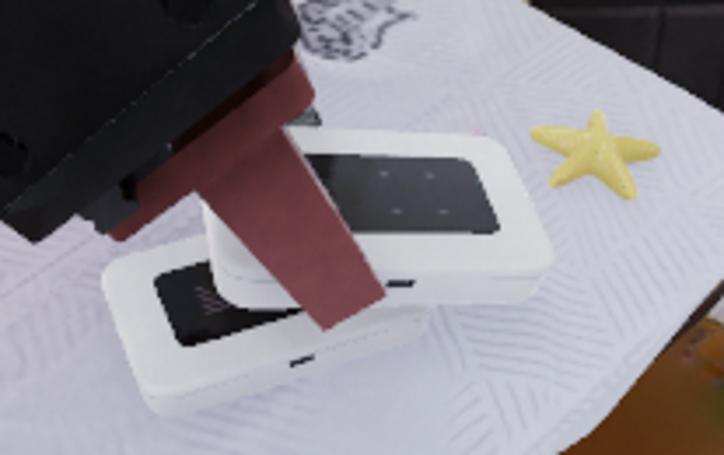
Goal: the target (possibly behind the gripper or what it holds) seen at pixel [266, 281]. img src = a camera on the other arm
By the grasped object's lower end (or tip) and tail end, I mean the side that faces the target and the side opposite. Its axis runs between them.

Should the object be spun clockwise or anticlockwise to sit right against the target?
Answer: anticlockwise
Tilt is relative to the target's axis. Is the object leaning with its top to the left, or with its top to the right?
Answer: Top to the right
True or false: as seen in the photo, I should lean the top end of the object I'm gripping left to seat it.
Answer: True
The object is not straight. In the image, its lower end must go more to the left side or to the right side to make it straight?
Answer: right
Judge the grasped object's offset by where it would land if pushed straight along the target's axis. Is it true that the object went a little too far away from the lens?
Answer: Yes
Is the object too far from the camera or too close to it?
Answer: Too far from the camera, by 6.1 mm.
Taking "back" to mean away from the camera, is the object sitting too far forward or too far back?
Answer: too far back
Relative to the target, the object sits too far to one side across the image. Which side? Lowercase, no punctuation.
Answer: right
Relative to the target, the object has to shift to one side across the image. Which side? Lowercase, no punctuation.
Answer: left
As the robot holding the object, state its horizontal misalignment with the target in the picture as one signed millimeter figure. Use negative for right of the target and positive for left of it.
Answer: -30.9 mm
